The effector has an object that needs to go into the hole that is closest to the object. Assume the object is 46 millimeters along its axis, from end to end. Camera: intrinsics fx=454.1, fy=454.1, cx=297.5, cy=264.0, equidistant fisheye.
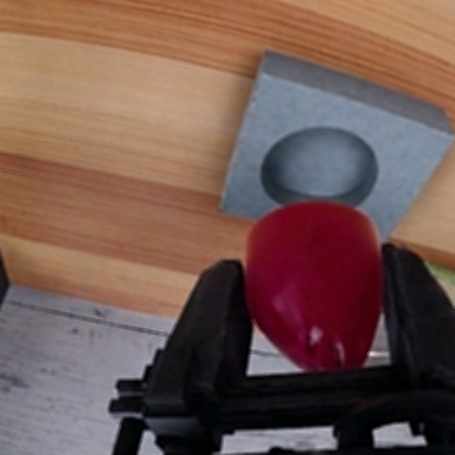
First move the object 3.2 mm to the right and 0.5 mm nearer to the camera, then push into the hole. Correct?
Not yet. Swing the object's back end 2.9 degrees nearer to the camera, pivoting on its leading end. Then make that move, and slide it straight in.
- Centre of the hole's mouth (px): [319, 175]
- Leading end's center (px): [312, 246]
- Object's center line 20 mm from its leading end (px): [315, 301]
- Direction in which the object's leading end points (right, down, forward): [-0.02, -0.80, 0.59]
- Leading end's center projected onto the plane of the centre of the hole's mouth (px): [310, 176]
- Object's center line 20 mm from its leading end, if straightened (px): [313, 299]
